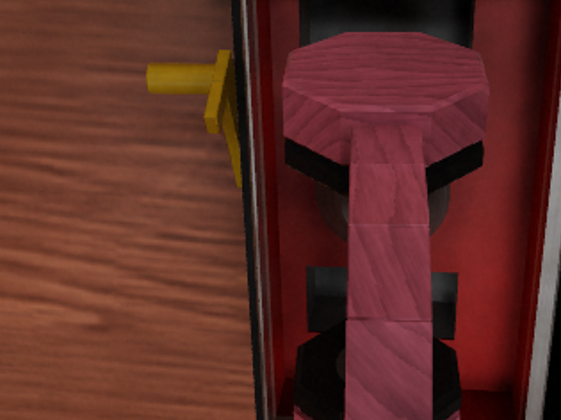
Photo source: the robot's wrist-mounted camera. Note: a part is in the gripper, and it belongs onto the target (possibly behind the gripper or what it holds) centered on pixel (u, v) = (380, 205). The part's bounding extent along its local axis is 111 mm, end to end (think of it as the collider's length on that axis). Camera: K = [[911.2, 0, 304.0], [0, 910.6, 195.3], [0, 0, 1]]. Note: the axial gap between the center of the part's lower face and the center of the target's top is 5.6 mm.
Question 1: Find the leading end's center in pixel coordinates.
(378, 220)

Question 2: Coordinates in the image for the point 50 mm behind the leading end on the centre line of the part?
(380, 338)

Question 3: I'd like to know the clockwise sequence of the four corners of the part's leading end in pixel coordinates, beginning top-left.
(339, 30), (427, 30), (410, 373), (339, 371)

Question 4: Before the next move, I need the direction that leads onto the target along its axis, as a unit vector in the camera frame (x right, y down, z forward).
[0.13, -0.45, 0.89]

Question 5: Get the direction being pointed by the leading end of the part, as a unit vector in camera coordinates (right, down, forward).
[0.06, -0.51, 0.86]

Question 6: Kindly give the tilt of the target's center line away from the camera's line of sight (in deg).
27°

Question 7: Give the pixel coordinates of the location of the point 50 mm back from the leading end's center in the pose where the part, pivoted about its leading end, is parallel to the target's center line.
(365, 325)

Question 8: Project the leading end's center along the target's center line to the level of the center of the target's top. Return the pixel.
(379, 210)

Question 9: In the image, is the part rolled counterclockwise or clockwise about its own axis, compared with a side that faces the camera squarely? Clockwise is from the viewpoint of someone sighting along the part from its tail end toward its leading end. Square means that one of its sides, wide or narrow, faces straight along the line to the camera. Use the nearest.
Clockwise

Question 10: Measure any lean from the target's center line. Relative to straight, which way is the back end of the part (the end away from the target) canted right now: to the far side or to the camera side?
Far side

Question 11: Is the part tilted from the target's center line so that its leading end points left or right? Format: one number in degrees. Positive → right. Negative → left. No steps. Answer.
-4

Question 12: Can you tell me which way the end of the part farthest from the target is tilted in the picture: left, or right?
Right
